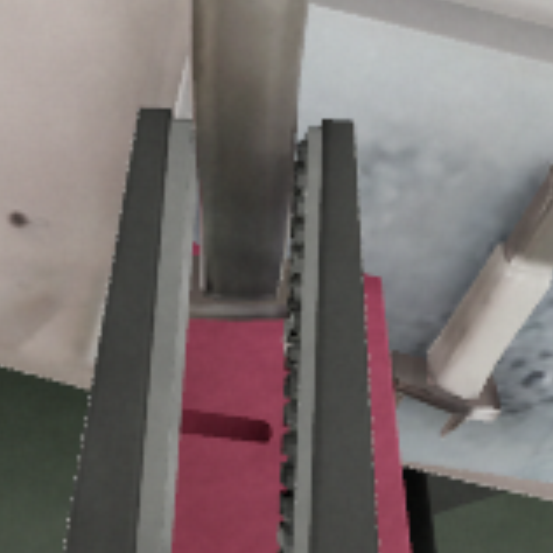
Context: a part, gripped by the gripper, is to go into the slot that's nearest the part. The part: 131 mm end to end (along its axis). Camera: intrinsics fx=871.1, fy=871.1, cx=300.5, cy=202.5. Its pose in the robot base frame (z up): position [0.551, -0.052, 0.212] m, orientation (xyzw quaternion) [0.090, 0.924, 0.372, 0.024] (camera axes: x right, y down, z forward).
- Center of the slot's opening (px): (216, 425)
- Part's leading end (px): (232, 354)
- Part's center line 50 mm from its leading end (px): (236, 229)
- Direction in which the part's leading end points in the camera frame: [-0.07, 0.58, 0.81]
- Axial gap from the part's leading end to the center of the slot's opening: 44 mm
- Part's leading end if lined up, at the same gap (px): (257, 325)
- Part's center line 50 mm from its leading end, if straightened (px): (293, 196)
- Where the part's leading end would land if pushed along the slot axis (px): (194, 454)
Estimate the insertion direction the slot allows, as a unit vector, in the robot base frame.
[0.45, 0.89, 0.00]
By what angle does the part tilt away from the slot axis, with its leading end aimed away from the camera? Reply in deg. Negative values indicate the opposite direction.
14
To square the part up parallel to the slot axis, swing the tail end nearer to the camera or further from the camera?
Further
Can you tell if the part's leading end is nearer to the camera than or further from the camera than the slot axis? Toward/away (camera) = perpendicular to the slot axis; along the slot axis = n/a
Nearer
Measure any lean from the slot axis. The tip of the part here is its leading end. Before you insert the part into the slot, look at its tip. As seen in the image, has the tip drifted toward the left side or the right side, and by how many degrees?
The right side, 8 degrees
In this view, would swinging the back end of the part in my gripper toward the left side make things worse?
Yes
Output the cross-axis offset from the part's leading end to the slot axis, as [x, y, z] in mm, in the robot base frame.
[-4.8, 2.4, -9.2]
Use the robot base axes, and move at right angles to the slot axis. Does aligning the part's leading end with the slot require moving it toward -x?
Yes
